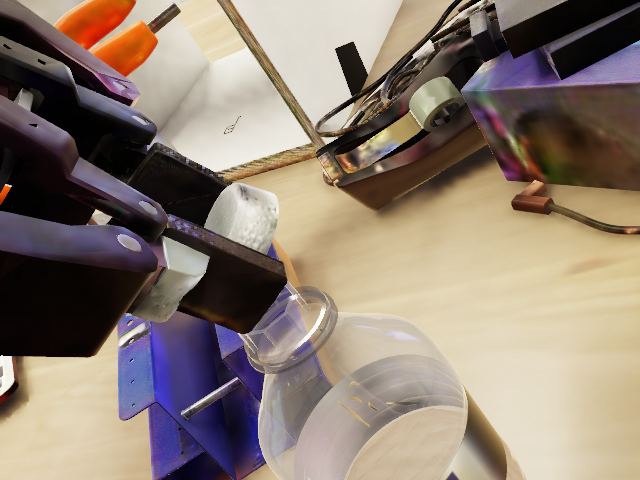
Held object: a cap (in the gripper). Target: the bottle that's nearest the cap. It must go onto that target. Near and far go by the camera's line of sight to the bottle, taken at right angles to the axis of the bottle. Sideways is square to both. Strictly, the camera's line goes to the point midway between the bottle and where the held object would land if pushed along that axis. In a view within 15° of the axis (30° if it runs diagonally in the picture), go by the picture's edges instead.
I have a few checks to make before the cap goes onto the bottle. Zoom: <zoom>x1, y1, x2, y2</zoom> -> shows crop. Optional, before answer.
<zoom>140, 180, 370, 410</zoom>
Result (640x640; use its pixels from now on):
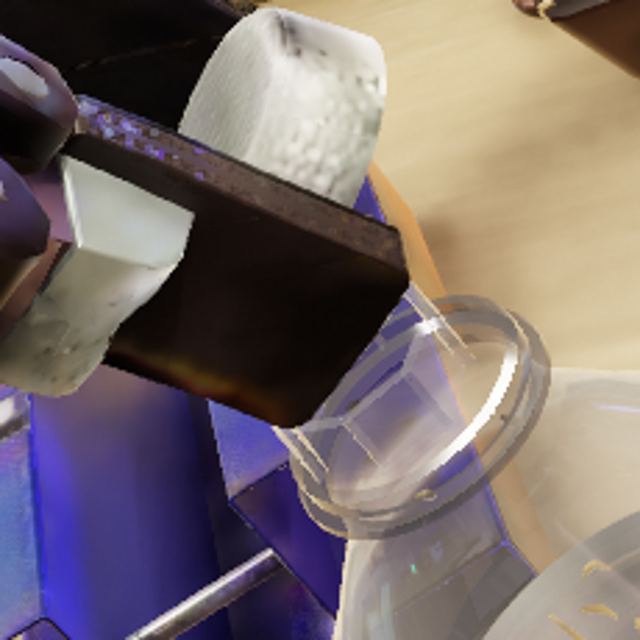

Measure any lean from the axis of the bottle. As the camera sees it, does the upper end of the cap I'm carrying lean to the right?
No

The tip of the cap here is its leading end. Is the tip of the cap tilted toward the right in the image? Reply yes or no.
yes

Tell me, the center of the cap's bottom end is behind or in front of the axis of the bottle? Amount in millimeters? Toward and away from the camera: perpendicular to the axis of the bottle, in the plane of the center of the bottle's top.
8.0 mm behind
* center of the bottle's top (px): x=344, y=354
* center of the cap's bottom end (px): x=320, y=158
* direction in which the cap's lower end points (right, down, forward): [0.84, 0.32, 0.43]
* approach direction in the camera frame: [0.51, 0.70, 0.51]
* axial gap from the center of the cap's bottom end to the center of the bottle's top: 14.8 mm
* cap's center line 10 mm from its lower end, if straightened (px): x=264, y=87
